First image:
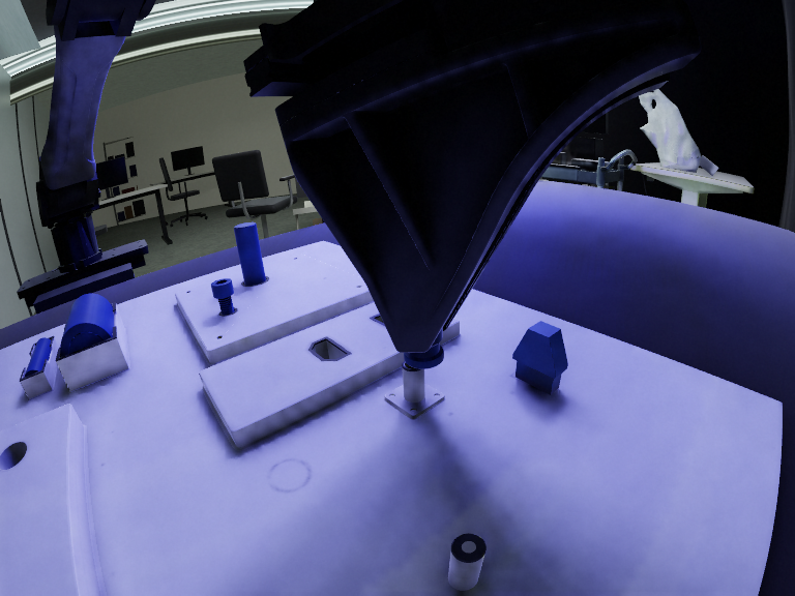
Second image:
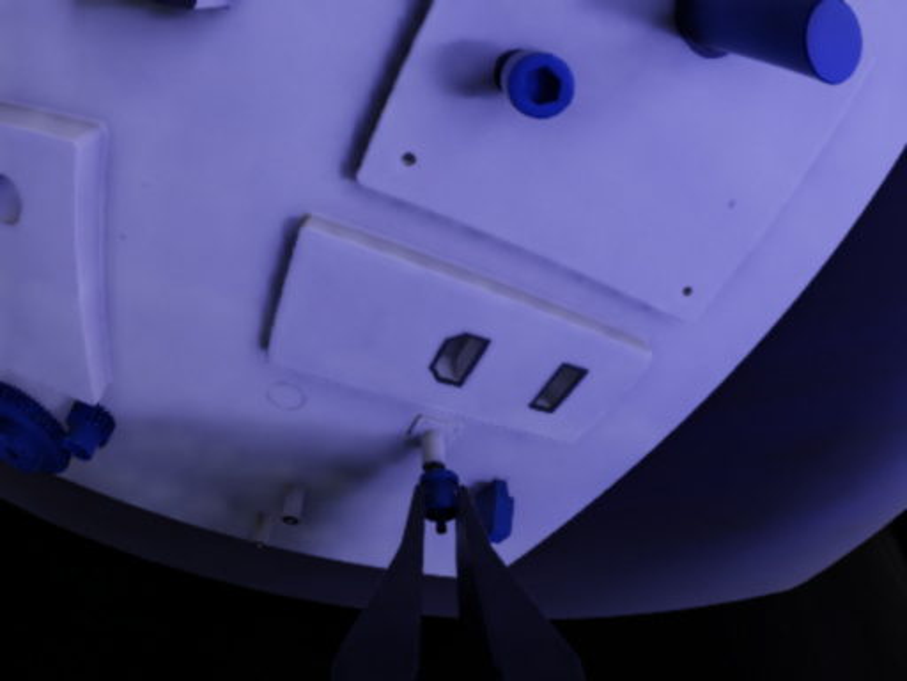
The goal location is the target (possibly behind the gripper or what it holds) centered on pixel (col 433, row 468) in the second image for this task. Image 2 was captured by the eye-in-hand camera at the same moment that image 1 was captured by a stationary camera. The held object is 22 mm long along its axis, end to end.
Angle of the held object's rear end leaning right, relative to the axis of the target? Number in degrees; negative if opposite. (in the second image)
-1

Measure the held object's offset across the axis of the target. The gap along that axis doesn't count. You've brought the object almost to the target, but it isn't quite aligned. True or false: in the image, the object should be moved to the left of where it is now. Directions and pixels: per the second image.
True

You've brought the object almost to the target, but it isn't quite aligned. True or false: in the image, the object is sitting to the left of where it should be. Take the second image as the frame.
False

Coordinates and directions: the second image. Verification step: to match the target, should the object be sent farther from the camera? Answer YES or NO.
NO
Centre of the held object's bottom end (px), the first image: [424, 358]
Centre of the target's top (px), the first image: [413, 363]
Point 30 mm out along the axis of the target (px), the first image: [409, 288]
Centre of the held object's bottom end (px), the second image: [438, 478]
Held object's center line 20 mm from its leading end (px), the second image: [440, 527]
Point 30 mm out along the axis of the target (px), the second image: [436, 543]
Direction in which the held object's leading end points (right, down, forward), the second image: [-0.05, -0.64, 0.77]
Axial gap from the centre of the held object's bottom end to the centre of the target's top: 2.2 mm
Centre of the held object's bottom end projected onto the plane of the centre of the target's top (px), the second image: [438, 473]
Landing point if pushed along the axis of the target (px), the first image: [424, 363]

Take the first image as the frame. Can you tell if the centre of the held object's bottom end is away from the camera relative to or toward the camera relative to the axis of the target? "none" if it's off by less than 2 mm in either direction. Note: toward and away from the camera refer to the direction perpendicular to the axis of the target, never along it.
none
